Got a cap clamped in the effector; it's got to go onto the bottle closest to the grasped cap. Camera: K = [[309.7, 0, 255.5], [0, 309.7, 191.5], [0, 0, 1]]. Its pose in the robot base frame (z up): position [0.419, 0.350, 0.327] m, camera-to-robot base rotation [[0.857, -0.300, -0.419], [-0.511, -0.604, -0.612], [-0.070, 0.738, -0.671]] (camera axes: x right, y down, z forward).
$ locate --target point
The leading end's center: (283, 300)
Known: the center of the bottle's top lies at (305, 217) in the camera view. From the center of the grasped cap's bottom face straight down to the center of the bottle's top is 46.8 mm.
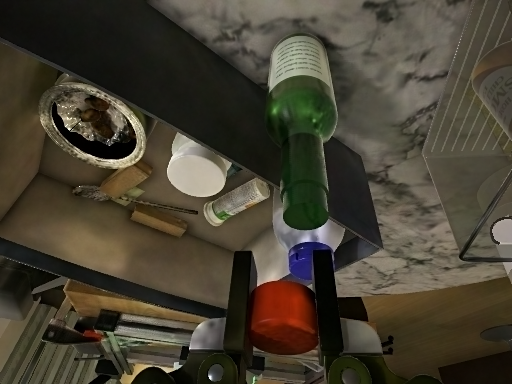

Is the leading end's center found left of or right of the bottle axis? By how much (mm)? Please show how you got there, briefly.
Leading end at (283, 300), bottle at (305, 217)
Gap along the axis ≈ 46.8 mm
Pushed straight on, it lands at (284, 205)
Its miss has a component of 20.9 px left
Scale that way ≈ 2.05 px/mm
Offset = 20.9 / 2.05 = 10.2 mm
Answer: left, 10.2 mm
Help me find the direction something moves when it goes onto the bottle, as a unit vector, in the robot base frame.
[0.00, 0.00, -1.00]
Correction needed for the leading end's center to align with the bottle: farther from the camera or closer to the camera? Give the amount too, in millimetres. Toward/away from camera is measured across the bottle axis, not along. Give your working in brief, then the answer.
Leading end at (283, 300), bottle at (305, 217)
Gap along the axis ≈ 46.8 mm
Pushed straight on, it lands at (284, 205)
Its miss has a component of 11.9 px closer to the camera
Scale that way ≈ 1.28 px/mm
Offset = 11.9 / 1.28 = 9.3 mm
Answer: farther, 9.3 mm
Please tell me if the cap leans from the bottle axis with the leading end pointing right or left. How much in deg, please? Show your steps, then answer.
Leading end at (283, 300)
10 mm back along its center line: (283, 325)
If it were straight, that would be at (283, 327)
The difference has a component of 0.2 px right
At about 2.81 px/mm, that's 0.2 / 2.81 = 0.1 mm
Its rear end leans asin(0.1 / 10) = 1° that way, so its leading end points left
Answer: left, 1°
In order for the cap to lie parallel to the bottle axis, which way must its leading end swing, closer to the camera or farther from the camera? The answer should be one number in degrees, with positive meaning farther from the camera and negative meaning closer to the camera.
-8
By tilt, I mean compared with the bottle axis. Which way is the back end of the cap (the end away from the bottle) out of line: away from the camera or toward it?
Toward it
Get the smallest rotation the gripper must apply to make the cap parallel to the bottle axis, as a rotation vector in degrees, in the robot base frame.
[7, -4, 0]
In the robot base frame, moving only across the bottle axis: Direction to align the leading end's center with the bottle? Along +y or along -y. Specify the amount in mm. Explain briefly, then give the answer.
Move right ≈ 10.2 mm, along [0.91, -0.42, 0.00]
Move farther from the camera ≈ 9.3 mm, along [-0.42, -0.91, 0.00]
y: 10.2 × -0.42 + 9.3 × -0.91 = -12.7 mm
Answer: -y, 12.7 mm
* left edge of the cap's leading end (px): (249, 299)
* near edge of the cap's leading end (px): (281, 279)
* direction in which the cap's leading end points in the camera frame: [0.08, -0.64, 0.77]
